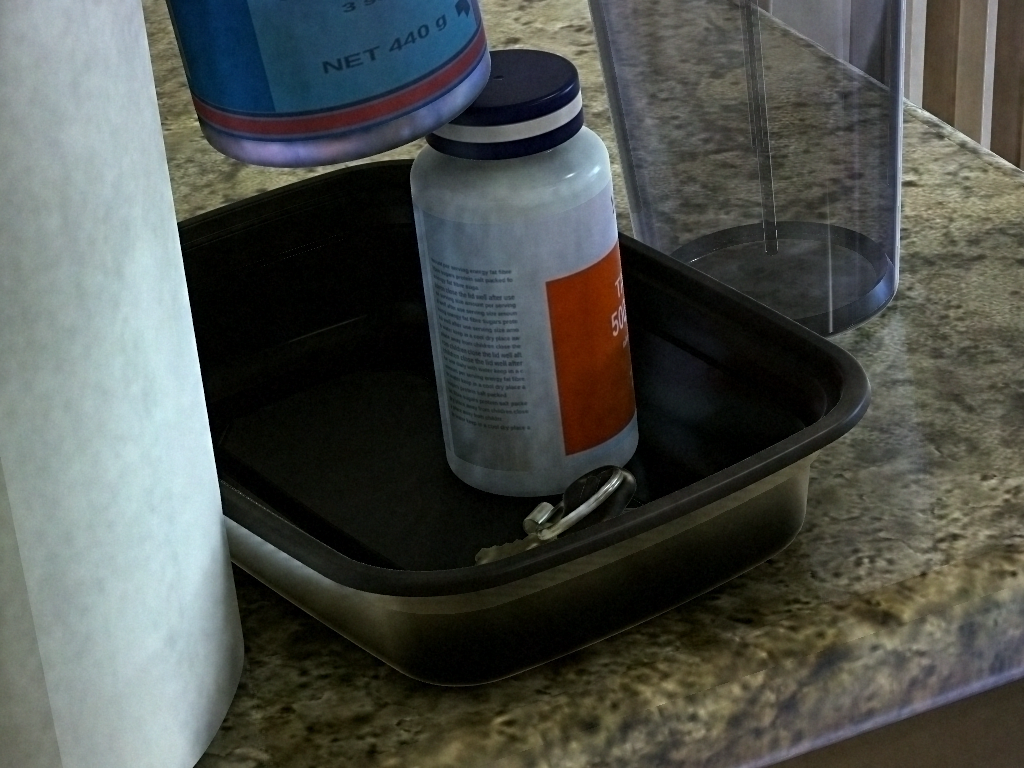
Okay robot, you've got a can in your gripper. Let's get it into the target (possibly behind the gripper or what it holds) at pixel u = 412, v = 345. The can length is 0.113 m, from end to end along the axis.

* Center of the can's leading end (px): (347, 99)
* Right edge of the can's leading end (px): (491, 66)
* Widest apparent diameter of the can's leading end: 295 px
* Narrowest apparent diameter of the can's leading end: 123 px
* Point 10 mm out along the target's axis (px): (408, 309)
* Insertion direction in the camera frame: [0.11, 0.89, 0.45]
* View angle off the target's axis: 64°
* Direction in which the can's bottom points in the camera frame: [0.20, 0.85, 0.49]
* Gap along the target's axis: 7.0 cm
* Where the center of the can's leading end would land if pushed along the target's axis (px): (383, 356)
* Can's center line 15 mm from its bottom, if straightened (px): (339, 42)
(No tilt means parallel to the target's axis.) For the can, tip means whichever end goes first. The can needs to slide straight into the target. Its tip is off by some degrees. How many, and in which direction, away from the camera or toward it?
3 degrees, away from the camera.
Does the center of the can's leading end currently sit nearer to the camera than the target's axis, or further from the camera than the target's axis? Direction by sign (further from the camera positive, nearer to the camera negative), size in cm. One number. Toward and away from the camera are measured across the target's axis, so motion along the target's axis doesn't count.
-0.4
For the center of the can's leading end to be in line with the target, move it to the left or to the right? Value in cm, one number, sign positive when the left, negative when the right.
-0.8
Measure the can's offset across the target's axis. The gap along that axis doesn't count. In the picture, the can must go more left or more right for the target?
More right
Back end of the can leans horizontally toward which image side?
Left
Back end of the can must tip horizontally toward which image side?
Right
